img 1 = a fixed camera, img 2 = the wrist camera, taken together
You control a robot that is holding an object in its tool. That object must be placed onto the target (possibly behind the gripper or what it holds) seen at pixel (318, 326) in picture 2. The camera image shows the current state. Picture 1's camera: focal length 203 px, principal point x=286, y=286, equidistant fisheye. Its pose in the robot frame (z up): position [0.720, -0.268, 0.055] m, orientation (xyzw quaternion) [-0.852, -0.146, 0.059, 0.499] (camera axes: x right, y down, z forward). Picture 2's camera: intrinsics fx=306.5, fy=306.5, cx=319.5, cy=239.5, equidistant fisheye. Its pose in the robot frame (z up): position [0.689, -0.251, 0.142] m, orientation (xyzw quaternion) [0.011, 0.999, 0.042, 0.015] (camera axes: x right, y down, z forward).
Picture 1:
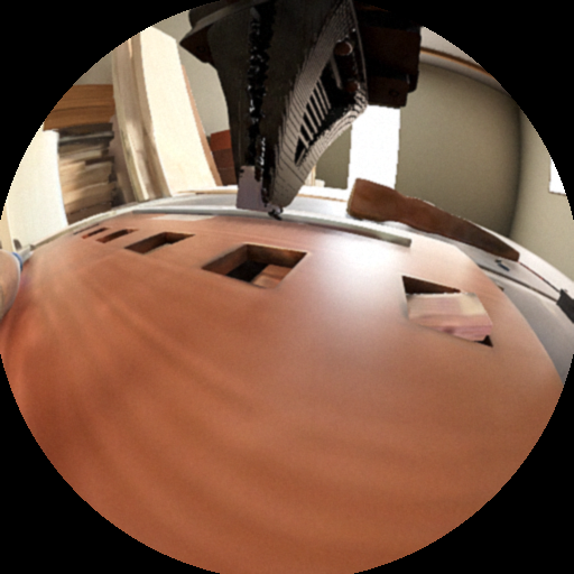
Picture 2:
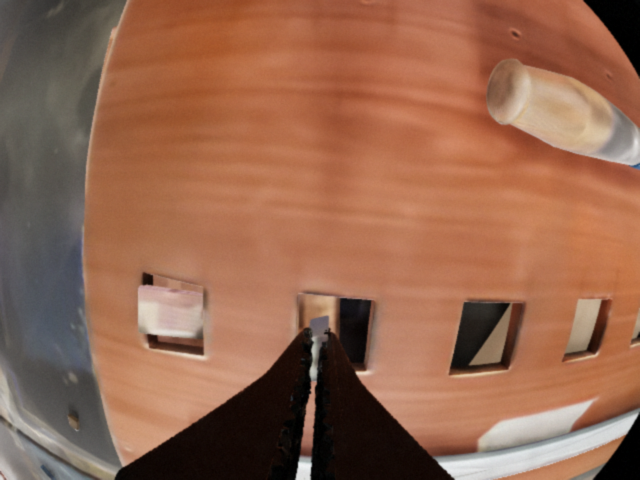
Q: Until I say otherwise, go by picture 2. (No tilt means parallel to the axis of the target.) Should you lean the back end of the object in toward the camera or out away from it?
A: toward
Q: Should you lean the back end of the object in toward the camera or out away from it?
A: toward
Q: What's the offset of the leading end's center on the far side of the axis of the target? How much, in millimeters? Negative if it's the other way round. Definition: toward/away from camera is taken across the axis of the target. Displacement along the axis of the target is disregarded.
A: -7.7
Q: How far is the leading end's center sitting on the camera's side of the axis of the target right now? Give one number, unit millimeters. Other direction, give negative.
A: 7.7
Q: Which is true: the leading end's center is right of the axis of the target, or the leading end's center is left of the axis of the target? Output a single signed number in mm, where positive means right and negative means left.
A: 0.2
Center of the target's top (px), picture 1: x=271, y=284
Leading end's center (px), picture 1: x=261, y=211
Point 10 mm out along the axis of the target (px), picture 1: x=271, y=261
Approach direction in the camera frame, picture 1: [-0.05, 0.87, 0.50]
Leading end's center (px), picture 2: x=317, y=337
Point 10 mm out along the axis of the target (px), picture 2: x=317, y=335
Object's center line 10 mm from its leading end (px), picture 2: x=315, y=355
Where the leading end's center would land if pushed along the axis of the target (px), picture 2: x=320, y=310
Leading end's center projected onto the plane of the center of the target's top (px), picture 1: x=261, y=293
